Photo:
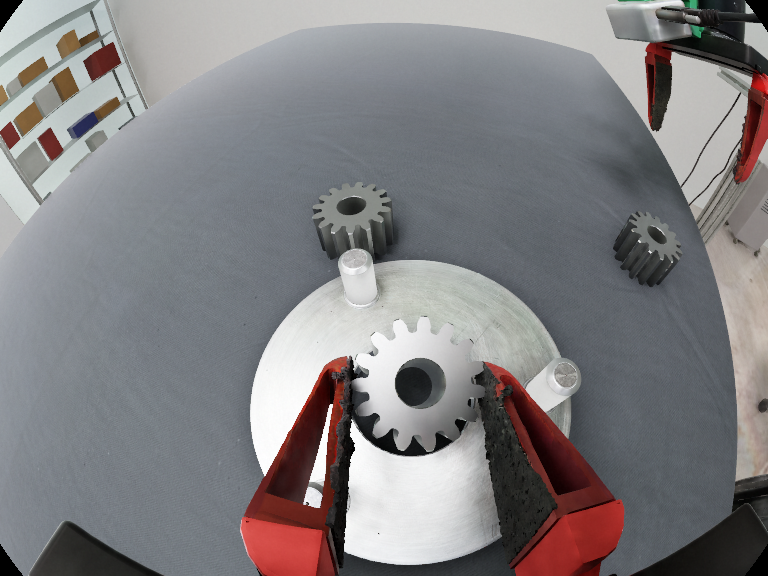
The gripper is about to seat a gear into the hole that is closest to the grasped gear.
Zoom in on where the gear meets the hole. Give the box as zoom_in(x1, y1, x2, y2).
zoom_in(310, 280, 550, 520)
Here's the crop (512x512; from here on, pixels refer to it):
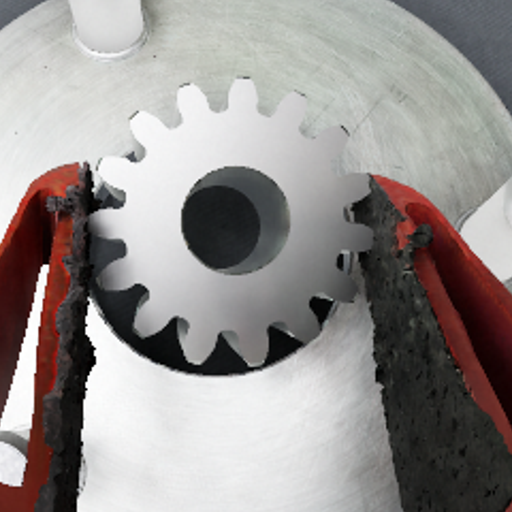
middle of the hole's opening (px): (217, 241)
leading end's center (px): (217, 227)
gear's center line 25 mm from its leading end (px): (235, 220)
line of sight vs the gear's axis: 6.3°
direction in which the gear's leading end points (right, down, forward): [-0.02, 0.34, 0.94]
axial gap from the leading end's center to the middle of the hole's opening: 7.7 mm
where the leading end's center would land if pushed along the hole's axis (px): (217, 239)
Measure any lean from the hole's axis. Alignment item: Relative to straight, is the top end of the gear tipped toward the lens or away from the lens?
The top end is tipped 14.6° toward the lens.
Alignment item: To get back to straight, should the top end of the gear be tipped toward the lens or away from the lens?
The top end should be tipped 14.6° away from the lens.
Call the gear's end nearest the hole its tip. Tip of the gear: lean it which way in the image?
Right
